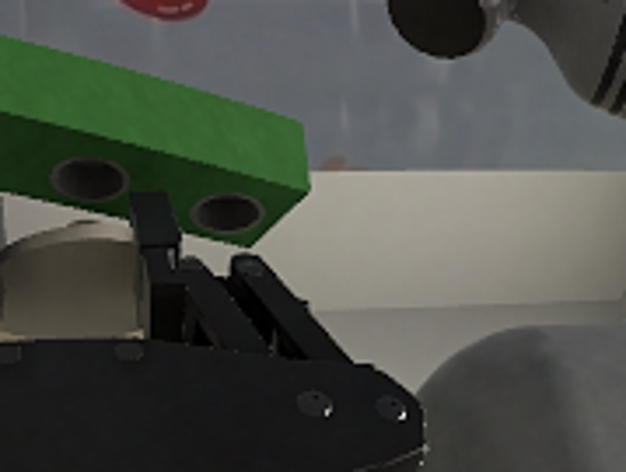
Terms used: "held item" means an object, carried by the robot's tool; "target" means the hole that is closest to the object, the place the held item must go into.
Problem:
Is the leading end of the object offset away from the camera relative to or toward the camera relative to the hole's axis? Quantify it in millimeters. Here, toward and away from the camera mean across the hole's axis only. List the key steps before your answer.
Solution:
Leading end at [85, 227], hole at [90, 180]
Gap along the axis ≈ 12.1 mm
Pushed straight in, it lands at [89, 180]
Its miss has a component of 0.1 px away from the camera
Scale that way ≈ 2.57 px/mm
Offset = 0.1 / 2.57 = 0.0 mm
=> 0.0 mm
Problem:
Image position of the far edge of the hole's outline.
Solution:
[88, 199]
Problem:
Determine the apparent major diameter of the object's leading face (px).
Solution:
50 px
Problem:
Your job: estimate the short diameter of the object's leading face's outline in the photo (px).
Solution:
26 px
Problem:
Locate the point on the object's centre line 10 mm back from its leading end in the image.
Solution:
[87, 269]
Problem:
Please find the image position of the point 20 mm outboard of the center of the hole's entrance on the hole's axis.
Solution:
[84, 259]
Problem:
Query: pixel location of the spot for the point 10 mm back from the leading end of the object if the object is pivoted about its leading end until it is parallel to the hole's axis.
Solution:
[82, 268]
